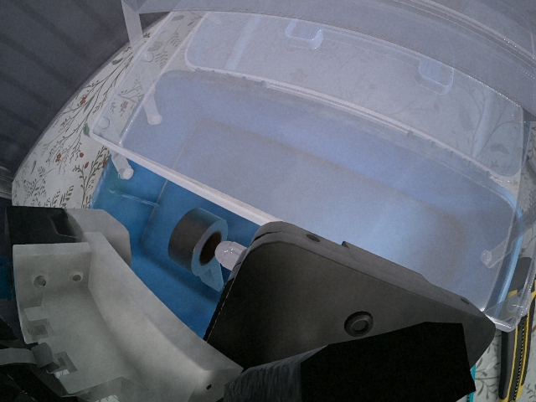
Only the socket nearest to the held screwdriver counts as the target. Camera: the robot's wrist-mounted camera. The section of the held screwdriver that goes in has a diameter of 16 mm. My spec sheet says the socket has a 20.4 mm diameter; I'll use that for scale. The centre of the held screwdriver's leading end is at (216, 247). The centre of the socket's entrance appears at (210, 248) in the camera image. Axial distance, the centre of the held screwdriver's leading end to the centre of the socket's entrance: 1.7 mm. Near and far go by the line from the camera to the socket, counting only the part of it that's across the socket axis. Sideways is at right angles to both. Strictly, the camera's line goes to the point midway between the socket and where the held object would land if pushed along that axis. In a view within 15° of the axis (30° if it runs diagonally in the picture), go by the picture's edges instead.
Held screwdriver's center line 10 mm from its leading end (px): (231, 255)
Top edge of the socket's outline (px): (219, 232)
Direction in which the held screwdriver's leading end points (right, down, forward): [-0.90, -0.42, 0.11]
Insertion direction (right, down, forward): [-0.88, -0.38, 0.28]
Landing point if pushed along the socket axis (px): (214, 246)
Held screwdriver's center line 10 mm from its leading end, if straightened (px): (230, 255)

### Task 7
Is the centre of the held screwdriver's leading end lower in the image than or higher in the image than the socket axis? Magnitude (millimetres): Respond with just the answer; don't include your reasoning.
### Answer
Higher, 2.0 mm

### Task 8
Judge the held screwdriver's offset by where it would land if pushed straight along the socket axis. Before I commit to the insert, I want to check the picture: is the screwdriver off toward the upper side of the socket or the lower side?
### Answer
It's off toward the upper side in the picture.

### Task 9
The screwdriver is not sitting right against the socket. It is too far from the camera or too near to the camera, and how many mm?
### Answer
Too far from the camera, by 3.5 mm.

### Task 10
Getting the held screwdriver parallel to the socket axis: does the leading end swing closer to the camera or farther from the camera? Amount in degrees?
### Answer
Farther, 10°

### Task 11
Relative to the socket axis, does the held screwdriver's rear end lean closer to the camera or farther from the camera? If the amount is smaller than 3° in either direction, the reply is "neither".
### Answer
Farther
